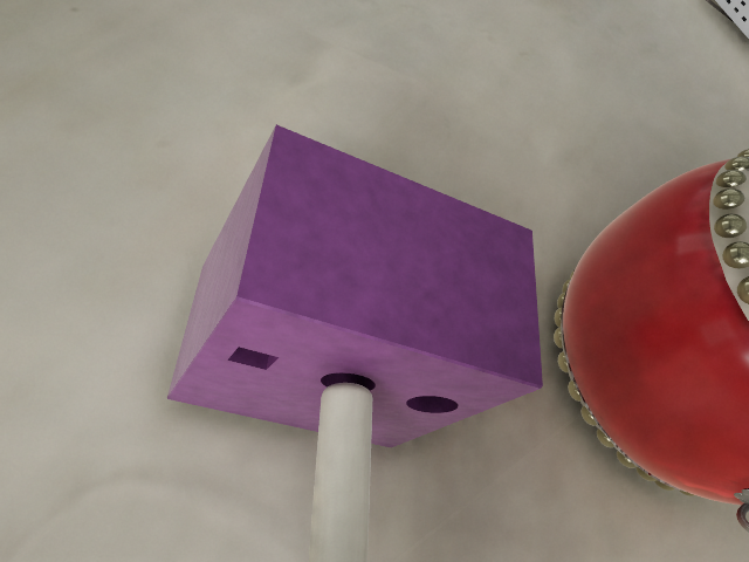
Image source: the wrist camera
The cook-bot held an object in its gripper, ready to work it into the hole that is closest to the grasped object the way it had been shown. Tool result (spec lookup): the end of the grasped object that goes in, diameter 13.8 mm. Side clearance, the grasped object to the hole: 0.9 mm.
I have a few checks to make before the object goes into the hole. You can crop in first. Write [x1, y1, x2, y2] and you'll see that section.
[180, 262, 480, 562]
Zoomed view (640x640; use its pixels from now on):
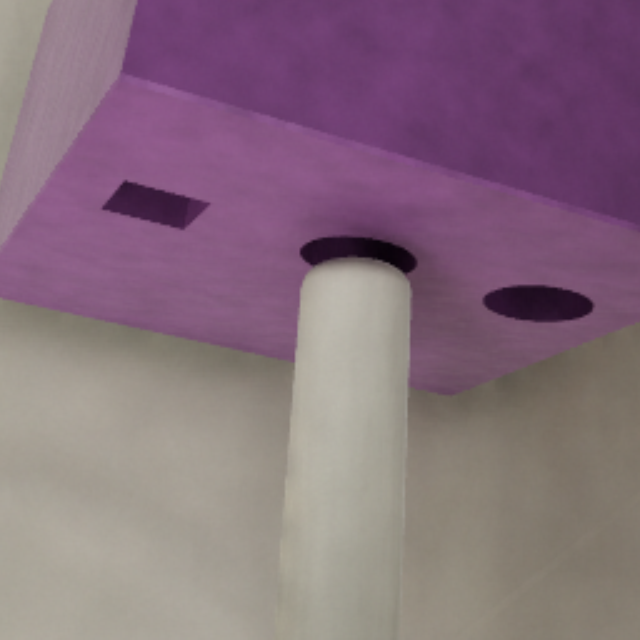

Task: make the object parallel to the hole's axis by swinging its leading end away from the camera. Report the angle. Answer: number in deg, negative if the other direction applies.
-1

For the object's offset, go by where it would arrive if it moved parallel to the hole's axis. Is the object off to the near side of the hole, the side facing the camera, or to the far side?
near

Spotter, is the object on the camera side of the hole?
Yes
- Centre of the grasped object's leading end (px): [357, 270]
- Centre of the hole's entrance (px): [358, 258]
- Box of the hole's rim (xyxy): [300, 236, 416, 278]
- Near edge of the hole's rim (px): [360, 237]
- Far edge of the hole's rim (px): [356, 277]
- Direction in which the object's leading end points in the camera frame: [0.03, -0.86, 0.51]
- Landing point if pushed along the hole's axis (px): [360, 237]
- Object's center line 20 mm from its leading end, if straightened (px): [339, 431]
